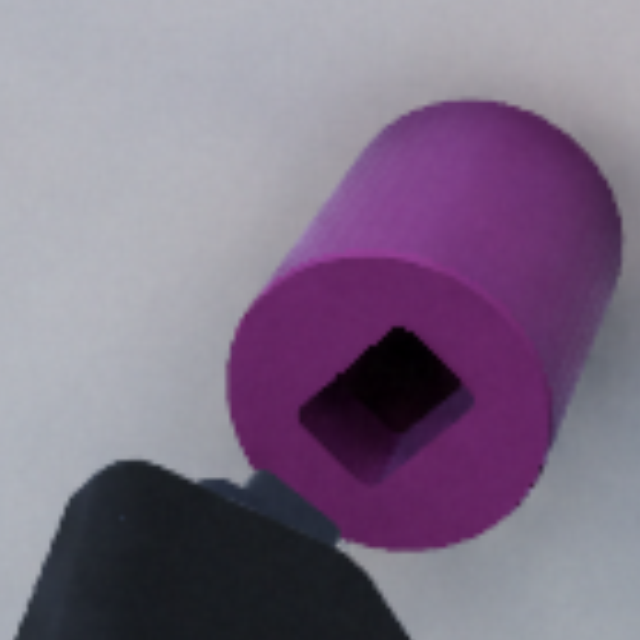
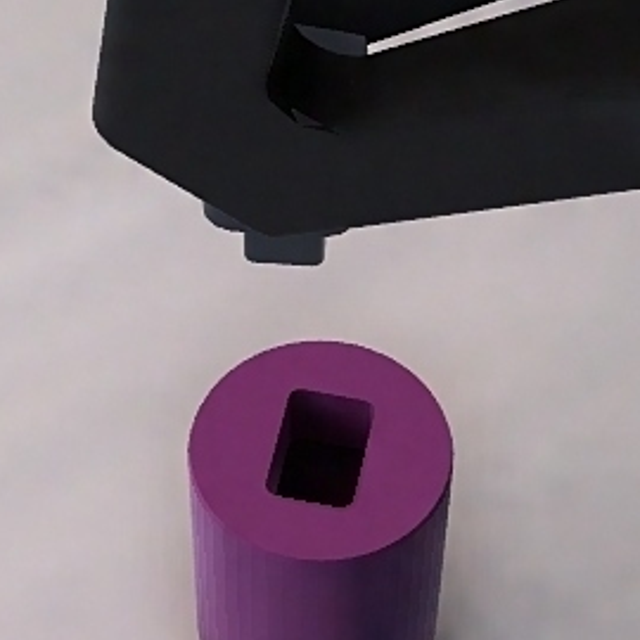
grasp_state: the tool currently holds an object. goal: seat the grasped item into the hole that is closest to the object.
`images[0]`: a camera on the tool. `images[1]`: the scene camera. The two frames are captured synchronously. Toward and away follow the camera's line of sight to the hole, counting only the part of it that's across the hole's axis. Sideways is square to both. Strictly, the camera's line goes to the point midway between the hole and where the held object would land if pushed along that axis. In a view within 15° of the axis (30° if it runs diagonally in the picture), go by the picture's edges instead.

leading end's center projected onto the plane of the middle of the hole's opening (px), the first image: [379, 345]
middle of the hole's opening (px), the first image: [384, 408]

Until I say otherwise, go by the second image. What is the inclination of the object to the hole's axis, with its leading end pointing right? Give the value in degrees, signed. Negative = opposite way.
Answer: 1

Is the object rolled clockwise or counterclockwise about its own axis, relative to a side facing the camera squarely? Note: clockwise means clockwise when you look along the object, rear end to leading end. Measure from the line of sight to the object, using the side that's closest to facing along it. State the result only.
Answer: clockwise
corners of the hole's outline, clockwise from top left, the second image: [291, 386], [377, 402], [351, 509], [262, 493]
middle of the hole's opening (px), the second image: [320, 447]
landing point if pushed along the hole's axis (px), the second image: [288, 409]

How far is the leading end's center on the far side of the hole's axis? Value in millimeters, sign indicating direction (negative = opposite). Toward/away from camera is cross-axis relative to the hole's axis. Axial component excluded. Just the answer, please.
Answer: 3.4

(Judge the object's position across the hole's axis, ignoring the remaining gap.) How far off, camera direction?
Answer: 3.4 mm too far from the camera.
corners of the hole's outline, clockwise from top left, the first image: [291, 414], [400, 321], [480, 401], [368, 491]
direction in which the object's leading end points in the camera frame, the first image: [0.33, -0.30, 0.89]
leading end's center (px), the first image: [255, 551]
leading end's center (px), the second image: [288, 215]

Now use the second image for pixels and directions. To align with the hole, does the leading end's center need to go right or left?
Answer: right

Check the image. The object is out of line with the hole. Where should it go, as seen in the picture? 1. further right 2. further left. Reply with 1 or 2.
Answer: 1
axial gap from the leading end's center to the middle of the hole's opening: 24.0 mm
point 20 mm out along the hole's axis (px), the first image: [286, 581]

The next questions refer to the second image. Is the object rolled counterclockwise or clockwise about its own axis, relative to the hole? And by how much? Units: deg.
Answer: 7° counterclockwise

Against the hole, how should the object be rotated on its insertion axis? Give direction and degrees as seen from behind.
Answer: Clockwise 7°
